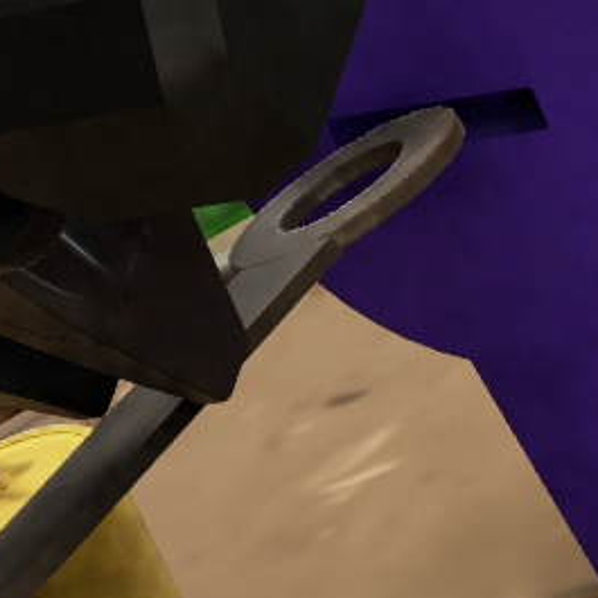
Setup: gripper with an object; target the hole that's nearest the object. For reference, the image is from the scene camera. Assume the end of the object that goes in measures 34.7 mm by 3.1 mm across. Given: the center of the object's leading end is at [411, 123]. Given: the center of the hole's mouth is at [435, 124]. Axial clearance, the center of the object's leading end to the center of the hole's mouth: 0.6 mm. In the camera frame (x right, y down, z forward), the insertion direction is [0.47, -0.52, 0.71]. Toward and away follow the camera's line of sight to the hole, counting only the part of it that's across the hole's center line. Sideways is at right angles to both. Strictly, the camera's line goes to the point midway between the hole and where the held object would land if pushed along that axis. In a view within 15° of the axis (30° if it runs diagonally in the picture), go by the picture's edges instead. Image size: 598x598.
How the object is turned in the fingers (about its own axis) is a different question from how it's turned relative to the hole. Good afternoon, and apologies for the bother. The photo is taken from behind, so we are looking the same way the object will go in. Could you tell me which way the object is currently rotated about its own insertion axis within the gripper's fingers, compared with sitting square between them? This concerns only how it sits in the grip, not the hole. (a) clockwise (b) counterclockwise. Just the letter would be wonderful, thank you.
b
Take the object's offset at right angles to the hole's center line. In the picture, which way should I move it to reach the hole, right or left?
right
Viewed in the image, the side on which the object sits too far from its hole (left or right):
Left
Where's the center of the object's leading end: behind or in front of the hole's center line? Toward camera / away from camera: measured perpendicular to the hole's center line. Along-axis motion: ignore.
Behind
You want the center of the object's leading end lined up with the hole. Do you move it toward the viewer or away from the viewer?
Toward
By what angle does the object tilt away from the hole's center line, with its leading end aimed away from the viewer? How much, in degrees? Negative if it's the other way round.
-1
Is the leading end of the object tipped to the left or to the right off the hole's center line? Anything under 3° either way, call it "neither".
neither
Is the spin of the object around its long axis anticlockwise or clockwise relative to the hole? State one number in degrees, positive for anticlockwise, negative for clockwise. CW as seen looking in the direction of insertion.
11
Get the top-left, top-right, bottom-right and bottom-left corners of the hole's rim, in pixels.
[324, 119], [531, 86], [550, 128], [343, 160]
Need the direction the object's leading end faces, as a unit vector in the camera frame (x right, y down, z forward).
[0.47, -0.54, 0.70]
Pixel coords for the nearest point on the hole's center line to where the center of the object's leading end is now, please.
[433, 126]
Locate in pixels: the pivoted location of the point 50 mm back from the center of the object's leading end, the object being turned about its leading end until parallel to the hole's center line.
[238, 303]
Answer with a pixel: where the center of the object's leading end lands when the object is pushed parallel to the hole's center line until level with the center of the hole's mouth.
[413, 120]
